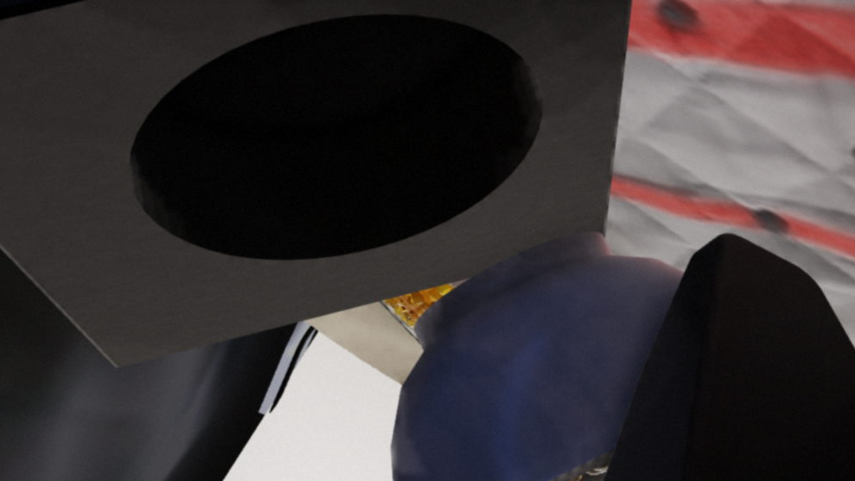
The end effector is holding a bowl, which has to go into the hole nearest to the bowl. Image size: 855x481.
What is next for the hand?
Swing the bowl's tail end 11 degrees to the left and 11 degrees toward the viewer, pivoting on its leading end. Shift the bowl 0.012 m to the left and 0.003 m toward the viewer. Then guide it straight in.
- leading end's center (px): (509, 285)
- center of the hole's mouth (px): (344, 155)
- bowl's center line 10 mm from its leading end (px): (555, 376)
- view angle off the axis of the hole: 57 degrees
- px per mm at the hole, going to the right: 10.0
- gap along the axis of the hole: 0.017 m
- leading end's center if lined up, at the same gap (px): (381, 305)
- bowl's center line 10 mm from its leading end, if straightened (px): (537, 378)
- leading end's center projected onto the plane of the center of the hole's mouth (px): (466, 140)
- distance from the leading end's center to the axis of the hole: 0.013 m
